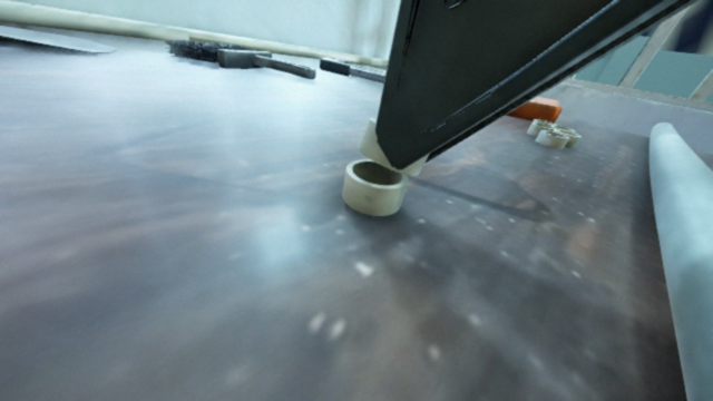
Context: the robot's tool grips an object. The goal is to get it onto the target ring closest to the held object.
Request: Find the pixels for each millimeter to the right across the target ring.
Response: 3.0
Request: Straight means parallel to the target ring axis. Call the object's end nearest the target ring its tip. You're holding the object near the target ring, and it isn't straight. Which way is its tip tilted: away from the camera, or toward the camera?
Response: toward
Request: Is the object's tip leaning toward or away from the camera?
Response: It's leaning toward the camera.
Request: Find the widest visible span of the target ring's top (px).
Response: 63
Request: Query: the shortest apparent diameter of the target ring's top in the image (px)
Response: 27
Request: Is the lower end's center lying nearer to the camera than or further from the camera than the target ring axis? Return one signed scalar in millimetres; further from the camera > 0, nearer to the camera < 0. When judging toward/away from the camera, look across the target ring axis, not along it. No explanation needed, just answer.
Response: -0.7
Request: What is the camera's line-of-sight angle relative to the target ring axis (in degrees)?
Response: 65
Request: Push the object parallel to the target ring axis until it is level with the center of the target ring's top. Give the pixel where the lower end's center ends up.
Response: (384, 175)
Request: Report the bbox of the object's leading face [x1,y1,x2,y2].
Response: [357, 146, 417, 176]
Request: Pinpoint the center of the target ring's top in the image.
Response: (377, 172)
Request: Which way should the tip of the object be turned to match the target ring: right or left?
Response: Right
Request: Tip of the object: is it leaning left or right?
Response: Left.
